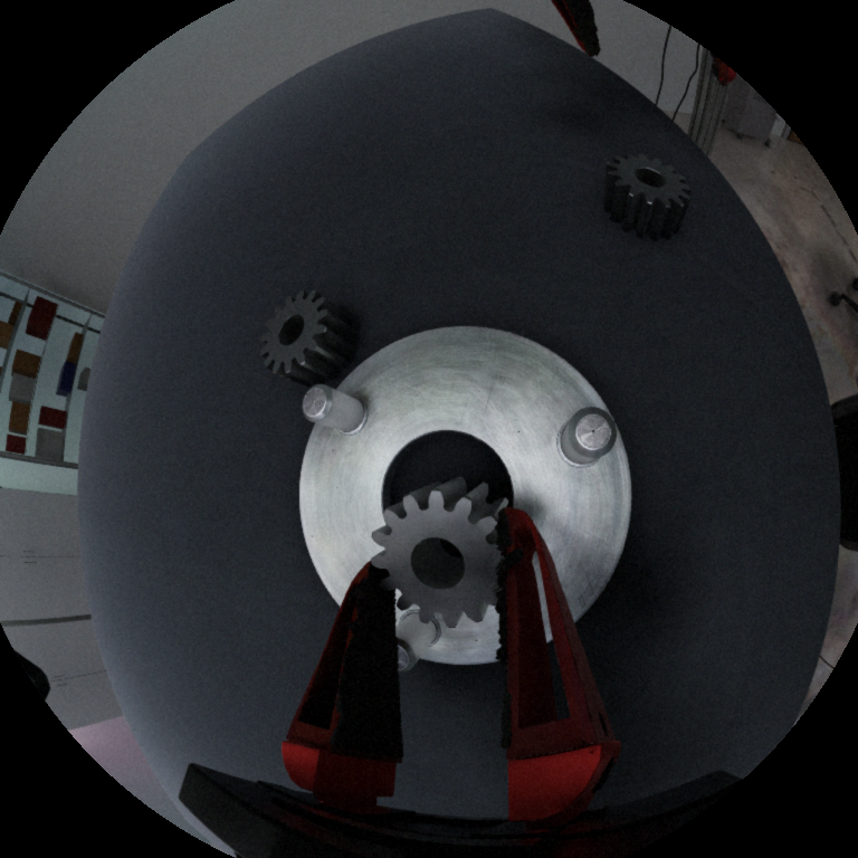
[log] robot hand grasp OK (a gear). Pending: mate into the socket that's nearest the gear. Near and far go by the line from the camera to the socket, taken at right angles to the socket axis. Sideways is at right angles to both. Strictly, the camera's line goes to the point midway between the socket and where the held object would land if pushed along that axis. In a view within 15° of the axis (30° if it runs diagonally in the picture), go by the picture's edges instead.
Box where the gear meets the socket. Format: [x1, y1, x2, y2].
[280, 400, 630, 750]
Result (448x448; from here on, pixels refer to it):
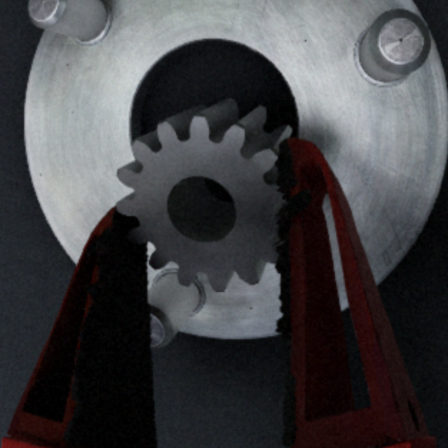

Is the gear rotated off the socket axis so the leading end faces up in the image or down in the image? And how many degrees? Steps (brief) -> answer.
Leading end at (231, 176)
20 mm back along its center line: (208, 202)
If it were straight, that would be at (210, 190)
The difference has a component of 10.4 px down in the image
At about 4.36 px/mm, that's 10.4 / 4.36 = 2.4 mm
Its tail end leans asin(2.4 / 20) = 7° that way, so its leading end points up in the image
Final answer: Up, 7°

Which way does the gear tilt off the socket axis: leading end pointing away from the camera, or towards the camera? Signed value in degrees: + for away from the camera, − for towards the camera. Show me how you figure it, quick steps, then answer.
Leading end at (231, 176)
20 mm back along its center line: (208, 202)
If it were straight, that would be at (210, 190)
The difference has a component of 7.2 px away from the camera
At about 4.22 px/mm, that's 7.2 / 4.22 = 1.7 mm
Its tail end leans asin(1.7 / 20) = 5° that way, so its leading end points towards the camera
Final answer: -5
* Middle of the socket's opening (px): (209, 127)
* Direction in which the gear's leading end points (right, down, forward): [0.35, 0.02, 0.94]
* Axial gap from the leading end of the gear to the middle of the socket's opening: 6.1 mm
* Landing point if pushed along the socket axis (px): (236, 172)
